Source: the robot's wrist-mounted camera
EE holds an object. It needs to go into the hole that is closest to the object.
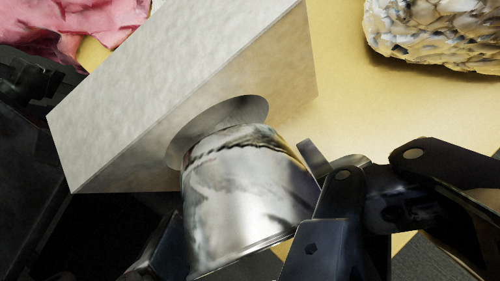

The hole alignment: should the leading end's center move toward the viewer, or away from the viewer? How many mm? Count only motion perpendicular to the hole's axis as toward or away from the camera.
away, 0.2 mm
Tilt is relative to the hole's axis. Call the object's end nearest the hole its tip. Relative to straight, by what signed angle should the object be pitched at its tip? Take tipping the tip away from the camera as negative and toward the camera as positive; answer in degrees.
+4°
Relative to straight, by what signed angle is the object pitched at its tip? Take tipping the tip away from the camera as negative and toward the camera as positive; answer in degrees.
-4°
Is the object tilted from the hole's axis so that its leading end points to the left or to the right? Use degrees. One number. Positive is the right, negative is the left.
+11
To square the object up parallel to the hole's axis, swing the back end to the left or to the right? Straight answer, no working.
right
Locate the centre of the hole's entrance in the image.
[221, 136]
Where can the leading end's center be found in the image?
[229, 150]
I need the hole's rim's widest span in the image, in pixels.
119 px
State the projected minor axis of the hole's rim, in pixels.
50 px
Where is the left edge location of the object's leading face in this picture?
[184, 169]
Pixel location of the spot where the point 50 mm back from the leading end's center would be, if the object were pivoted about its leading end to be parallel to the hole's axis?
[279, 226]
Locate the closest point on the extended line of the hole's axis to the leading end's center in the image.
[229, 150]
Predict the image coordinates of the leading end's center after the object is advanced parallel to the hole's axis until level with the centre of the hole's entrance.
[221, 136]
